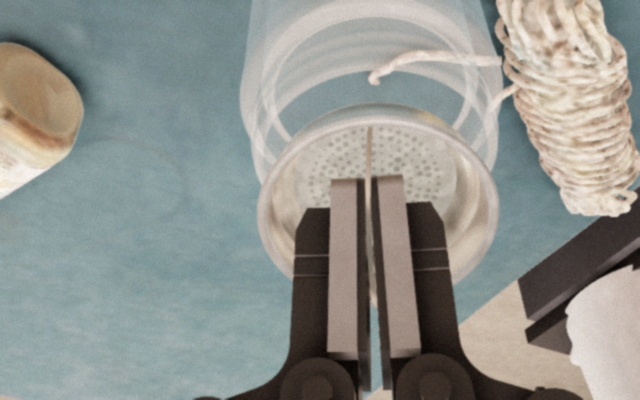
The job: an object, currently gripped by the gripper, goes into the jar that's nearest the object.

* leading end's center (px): [374, 183]
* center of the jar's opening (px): [374, 162]
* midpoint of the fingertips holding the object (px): [369, 228]
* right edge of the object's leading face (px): [468, 176]
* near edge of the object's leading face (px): [368, 101]
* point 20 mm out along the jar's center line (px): [379, 226]
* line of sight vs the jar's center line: 45°
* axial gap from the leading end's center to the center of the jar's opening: 0.6 cm
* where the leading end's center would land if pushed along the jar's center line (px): [373, 164]
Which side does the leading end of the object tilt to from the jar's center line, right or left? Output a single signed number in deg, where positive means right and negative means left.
1
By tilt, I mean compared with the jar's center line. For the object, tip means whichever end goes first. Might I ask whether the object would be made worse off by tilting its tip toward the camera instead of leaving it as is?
No
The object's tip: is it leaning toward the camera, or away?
away
